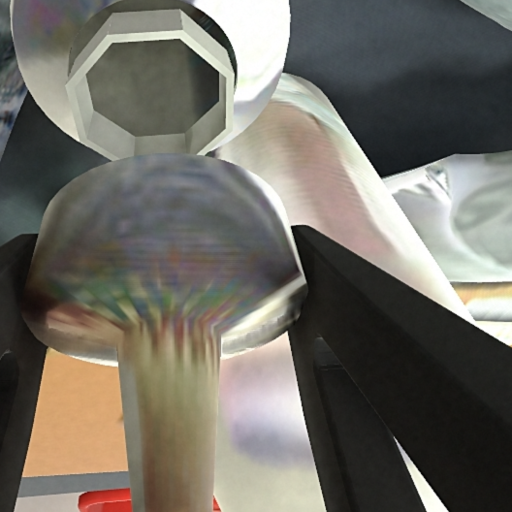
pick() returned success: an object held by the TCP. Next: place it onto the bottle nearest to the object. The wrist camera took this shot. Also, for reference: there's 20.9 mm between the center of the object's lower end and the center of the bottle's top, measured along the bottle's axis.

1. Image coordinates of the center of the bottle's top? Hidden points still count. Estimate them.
(153, 109)
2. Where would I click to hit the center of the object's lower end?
(167, 235)
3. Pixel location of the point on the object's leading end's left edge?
(44, 238)
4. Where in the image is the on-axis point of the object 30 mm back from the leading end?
(172, 487)
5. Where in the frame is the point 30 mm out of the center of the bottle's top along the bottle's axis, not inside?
(150, 240)
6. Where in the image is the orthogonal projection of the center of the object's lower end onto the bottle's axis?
(151, 188)
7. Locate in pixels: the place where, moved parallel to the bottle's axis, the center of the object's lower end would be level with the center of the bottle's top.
(165, 152)
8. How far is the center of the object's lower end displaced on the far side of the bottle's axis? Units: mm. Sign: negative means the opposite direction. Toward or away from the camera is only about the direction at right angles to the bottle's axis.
9.9
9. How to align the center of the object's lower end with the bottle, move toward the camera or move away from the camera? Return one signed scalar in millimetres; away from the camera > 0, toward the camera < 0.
-9.9
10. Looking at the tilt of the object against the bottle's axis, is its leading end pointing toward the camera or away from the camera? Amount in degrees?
toward, 5.3°
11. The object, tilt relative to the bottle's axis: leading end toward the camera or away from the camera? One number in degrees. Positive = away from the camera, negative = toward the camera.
-5.3
